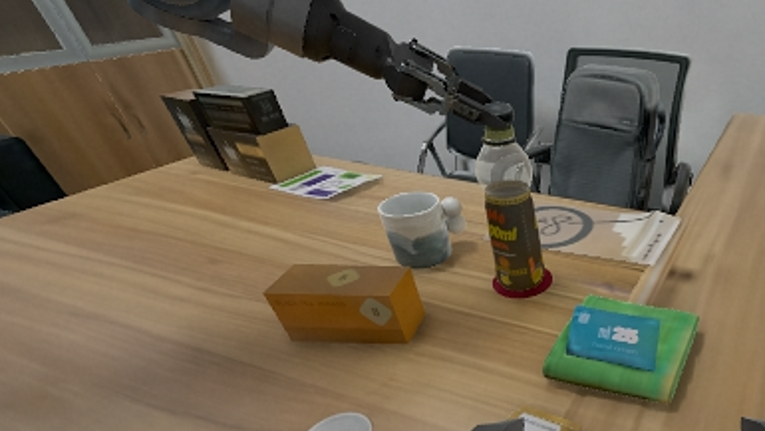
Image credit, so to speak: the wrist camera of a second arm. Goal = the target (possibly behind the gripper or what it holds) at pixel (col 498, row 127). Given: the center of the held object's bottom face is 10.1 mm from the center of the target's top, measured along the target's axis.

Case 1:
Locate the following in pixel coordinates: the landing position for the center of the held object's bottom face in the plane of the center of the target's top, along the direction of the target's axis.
(498, 127)
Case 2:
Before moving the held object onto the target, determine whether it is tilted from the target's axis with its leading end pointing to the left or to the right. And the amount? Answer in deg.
0 degrees
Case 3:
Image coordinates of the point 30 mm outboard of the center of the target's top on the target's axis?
(494, 101)
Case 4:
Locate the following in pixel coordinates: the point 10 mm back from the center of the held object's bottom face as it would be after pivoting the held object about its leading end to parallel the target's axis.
(496, 110)
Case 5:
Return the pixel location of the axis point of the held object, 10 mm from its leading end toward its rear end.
(496, 110)
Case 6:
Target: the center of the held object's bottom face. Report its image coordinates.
(497, 118)
